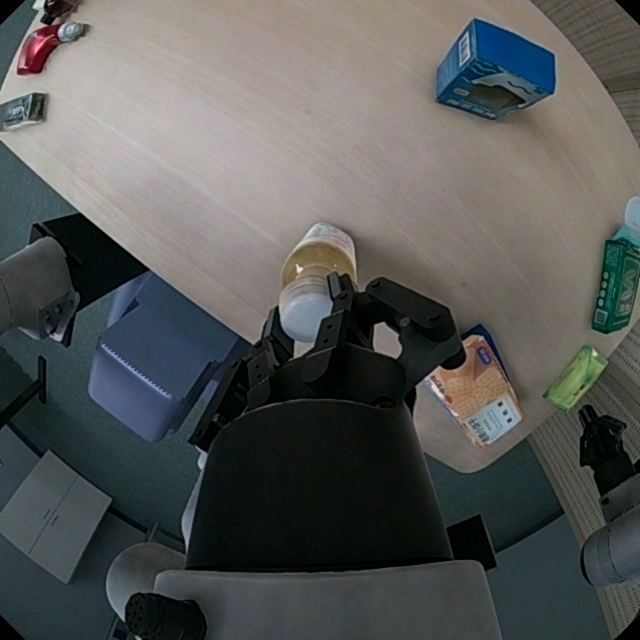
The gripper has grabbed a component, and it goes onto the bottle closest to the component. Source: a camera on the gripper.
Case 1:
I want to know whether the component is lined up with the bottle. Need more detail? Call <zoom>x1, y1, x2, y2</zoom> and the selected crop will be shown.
<zoom>270, 240, 380, 350</zoom>
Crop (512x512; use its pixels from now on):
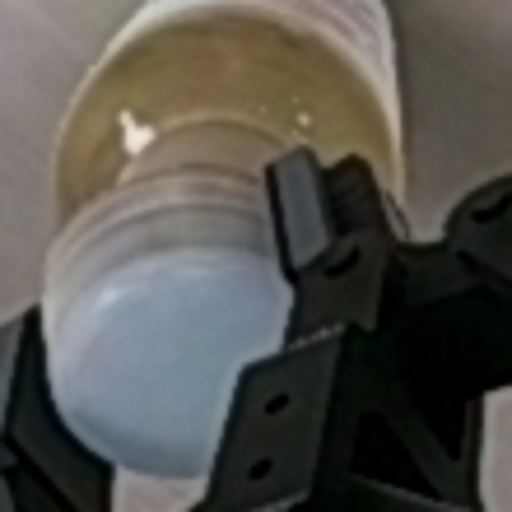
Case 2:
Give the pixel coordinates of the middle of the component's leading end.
(182, 288)
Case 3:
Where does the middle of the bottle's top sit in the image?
(204, 275)
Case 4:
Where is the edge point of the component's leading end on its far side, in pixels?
(148, 394)
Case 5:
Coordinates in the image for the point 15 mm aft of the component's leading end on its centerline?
(193, 353)
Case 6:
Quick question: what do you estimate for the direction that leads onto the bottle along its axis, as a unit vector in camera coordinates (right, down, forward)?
[0.07, -0.42, 0.90]
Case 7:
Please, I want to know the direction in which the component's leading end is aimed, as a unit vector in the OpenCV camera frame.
[-0.13, -0.64, 0.76]
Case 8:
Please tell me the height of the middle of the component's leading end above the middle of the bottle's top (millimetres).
7
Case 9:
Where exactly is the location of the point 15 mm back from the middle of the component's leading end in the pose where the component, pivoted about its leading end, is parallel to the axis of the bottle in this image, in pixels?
(170, 329)
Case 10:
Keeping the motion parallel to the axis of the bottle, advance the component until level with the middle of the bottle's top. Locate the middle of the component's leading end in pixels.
(187, 271)
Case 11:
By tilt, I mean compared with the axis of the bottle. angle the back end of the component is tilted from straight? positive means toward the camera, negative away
-11.9°
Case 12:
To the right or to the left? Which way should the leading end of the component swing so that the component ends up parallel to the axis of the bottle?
Right
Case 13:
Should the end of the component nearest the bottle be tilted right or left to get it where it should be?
right
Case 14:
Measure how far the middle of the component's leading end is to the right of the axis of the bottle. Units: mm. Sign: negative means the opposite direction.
-3
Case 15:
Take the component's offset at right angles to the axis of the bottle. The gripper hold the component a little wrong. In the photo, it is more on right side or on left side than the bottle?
Left side
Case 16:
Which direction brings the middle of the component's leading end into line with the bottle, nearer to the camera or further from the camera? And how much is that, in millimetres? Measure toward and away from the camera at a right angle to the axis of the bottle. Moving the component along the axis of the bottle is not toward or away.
0 mm
